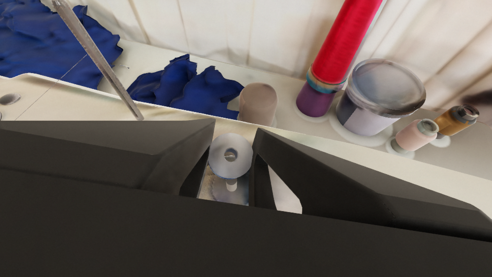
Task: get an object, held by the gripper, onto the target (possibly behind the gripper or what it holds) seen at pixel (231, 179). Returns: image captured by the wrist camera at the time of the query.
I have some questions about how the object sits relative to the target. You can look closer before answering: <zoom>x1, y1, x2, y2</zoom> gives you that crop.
<zoom>160, 110, 260, 210</zoom>
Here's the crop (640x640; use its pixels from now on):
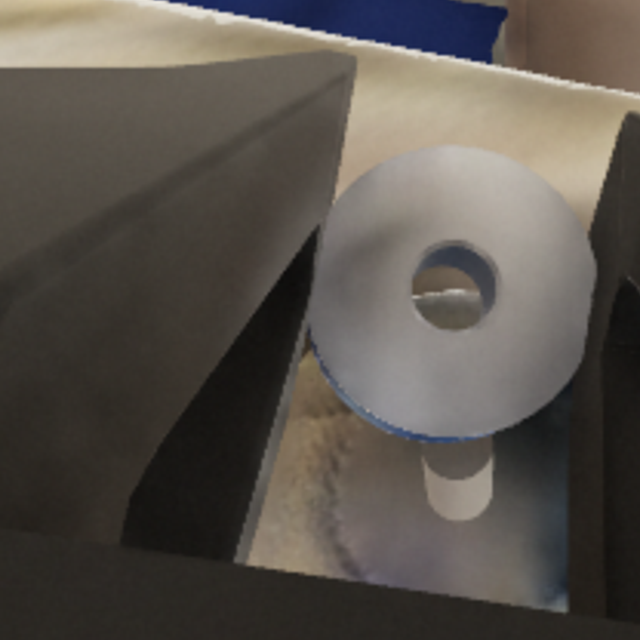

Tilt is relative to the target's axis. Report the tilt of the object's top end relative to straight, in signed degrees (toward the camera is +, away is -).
+15.9°

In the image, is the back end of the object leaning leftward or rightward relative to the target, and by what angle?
Rightward, 6.0°

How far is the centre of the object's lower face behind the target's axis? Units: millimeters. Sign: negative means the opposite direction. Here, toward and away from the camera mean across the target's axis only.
9.4

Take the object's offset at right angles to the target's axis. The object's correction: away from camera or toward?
Toward the camera.
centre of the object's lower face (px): (442, 304)
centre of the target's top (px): (456, 444)
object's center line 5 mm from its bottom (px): (449, 295)
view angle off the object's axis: 9.7°
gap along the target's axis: 5.7 mm
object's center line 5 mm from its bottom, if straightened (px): (441, 277)
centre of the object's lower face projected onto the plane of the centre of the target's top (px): (444, 333)
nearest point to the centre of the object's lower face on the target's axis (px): (455, 420)
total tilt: 17.0°
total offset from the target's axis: 9.4 mm
